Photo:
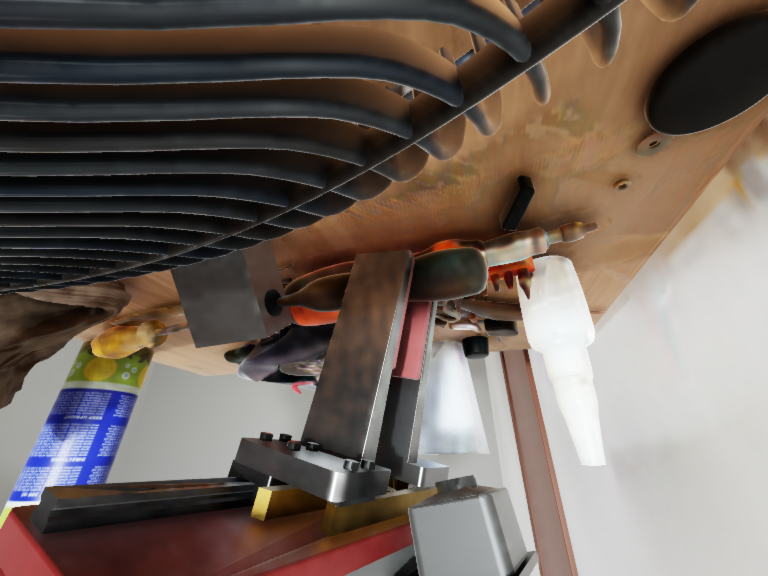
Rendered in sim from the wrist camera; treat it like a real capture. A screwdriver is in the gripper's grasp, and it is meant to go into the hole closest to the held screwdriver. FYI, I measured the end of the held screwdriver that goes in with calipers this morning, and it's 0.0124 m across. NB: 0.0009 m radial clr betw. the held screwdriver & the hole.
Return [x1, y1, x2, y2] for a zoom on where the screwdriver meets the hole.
[240, 230, 360, 350]
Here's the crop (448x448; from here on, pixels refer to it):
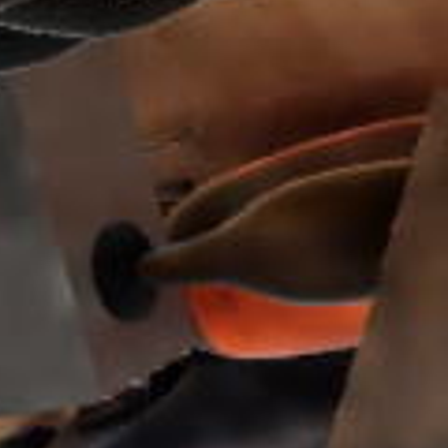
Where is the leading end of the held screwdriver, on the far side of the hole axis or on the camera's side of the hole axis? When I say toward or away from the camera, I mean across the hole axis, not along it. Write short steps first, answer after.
Leading end at [146, 270], hole at [126, 271]
Gap along the axis ≈ 0.2 mm
Pushed straight in, it lands at [144, 270]
Its miss has a component of 17.7 px away from the camera
Scale that way ≈ 4.58 px/mm
Offset = 17.7 / 4.58 = 3.9 mm
Answer: Far side
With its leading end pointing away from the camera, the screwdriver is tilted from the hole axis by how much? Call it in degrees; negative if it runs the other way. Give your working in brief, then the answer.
If it were straight, the screwdriver would be seen about 54° from end-on
It's seen about 44° from end-on
Its rear end leans 54 - 44 = 10° towards the camera, so its leading end points away from the camera
Answer: 10
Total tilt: 11°
